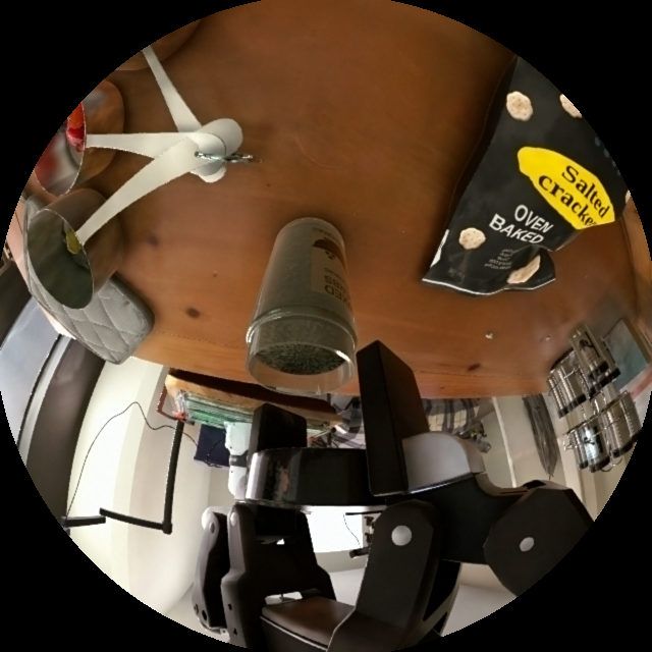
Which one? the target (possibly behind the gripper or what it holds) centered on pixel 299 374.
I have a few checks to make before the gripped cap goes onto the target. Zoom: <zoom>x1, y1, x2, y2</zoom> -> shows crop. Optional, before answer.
<zoom>180, 250, 530, 600</zoom>
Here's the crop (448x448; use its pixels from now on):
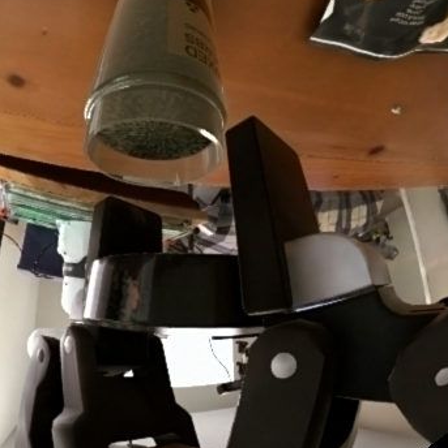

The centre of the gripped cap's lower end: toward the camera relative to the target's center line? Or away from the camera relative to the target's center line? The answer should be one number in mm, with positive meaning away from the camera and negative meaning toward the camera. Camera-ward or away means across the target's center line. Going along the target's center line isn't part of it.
-4.4

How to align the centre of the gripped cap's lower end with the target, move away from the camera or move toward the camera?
Away

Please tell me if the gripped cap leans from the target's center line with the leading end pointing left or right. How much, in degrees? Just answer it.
Right, 2.9°

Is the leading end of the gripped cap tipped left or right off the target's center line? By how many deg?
Right, 2.9°

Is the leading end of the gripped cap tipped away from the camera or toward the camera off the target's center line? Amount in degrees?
Away, 7.5°

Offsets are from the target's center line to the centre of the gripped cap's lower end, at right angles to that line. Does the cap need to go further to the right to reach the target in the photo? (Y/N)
N

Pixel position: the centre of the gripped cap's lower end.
(190, 281)

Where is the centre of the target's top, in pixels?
(152, 159)

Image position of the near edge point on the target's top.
(149, 117)

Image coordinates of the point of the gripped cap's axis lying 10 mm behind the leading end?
(189, 323)

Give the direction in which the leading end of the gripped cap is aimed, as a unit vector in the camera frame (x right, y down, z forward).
[0.03, -0.67, 0.75]

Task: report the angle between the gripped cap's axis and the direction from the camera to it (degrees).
77.7°

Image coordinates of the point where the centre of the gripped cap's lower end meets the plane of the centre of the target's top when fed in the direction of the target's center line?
(188, 152)

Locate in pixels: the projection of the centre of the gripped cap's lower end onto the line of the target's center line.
(147, 281)
